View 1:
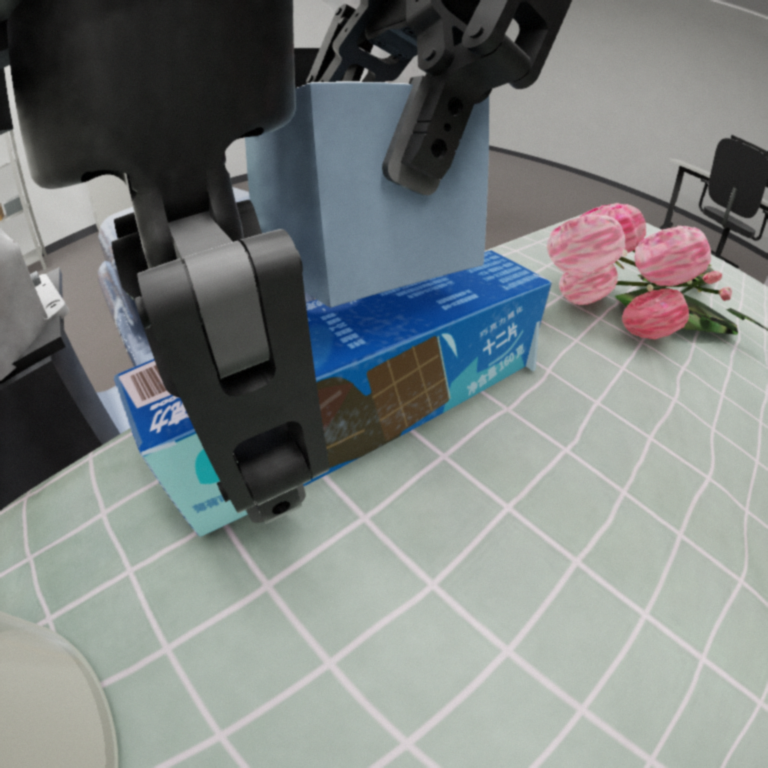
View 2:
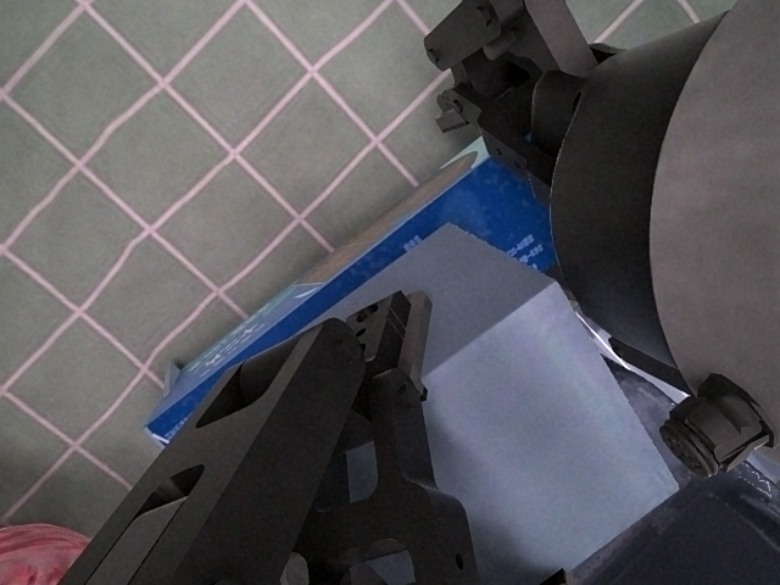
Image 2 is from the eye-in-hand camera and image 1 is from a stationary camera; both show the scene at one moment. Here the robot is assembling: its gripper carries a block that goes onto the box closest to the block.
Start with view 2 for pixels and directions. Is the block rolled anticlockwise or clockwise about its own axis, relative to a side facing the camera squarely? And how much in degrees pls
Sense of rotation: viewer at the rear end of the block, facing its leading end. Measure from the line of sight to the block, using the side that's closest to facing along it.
anticlockwise, 1°
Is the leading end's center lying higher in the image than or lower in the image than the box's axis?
lower
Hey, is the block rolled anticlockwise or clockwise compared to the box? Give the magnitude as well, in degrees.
clockwise, 1°
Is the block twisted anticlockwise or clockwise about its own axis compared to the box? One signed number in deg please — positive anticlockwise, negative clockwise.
-1
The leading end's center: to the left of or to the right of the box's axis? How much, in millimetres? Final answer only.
right, 2 mm
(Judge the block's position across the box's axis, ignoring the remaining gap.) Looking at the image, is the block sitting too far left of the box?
No
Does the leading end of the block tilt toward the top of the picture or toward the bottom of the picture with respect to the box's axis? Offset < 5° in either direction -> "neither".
up
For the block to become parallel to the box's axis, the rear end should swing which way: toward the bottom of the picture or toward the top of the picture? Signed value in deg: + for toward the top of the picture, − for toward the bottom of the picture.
+6
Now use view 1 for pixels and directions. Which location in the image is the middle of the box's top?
(363, 315)
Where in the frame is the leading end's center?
(362, 260)
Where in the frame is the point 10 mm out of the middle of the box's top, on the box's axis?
(363, 294)
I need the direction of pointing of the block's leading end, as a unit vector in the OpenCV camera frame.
[0.04, 0.81, 0.59]
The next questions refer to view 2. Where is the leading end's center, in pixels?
(423, 359)
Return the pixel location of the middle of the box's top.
(409, 298)
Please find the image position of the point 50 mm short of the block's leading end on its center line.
(474, 433)
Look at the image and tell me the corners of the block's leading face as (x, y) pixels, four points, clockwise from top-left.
(272, 349), (457, 214), (554, 368), (392, 488)
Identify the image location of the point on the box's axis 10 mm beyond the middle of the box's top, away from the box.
(414, 304)
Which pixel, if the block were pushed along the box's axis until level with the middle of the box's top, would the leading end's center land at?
(413, 346)
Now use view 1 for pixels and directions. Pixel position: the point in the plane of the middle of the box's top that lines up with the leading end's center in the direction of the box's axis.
(363, 293)
